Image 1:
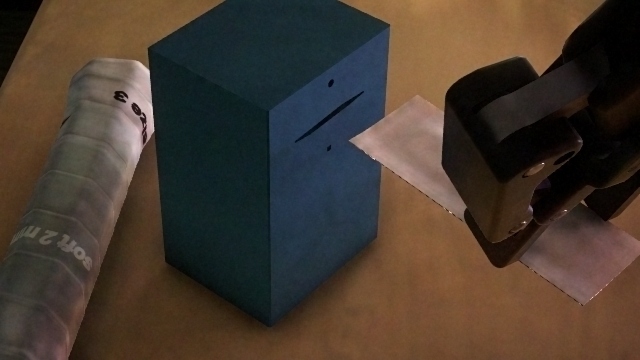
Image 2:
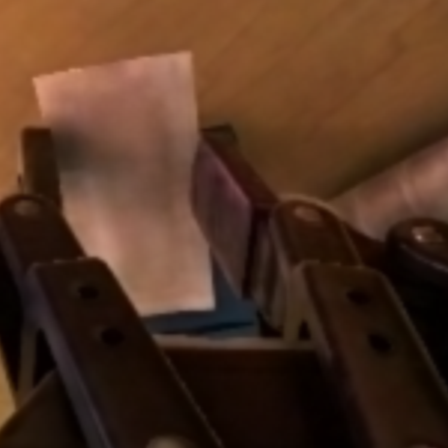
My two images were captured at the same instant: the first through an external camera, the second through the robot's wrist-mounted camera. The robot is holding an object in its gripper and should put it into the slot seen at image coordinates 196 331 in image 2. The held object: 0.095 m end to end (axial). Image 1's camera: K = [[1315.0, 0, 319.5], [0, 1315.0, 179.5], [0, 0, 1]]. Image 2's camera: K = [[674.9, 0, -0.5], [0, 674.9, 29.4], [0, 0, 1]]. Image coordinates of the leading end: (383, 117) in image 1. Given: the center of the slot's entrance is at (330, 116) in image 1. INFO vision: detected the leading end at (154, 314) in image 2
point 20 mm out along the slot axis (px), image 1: (376, 140)
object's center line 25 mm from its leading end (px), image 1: (440, 156)
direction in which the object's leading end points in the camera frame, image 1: [-0.73, -0.53, 0.44]
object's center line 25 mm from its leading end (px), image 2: (144, 262)
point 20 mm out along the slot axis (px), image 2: (189, 299)
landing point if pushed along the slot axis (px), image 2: (160, 336)
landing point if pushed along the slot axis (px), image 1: (350, 101)

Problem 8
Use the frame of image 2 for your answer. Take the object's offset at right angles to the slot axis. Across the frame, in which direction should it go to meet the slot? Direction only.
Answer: right

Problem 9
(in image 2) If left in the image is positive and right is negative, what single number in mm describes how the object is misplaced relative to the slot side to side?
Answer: +11 mm

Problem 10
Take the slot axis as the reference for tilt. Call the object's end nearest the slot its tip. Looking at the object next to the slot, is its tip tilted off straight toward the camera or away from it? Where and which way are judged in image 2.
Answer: Its tip is tilted off toward the camera.

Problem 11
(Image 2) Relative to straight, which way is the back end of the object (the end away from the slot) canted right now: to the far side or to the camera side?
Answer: Far side

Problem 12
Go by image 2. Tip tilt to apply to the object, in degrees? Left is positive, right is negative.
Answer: -4°
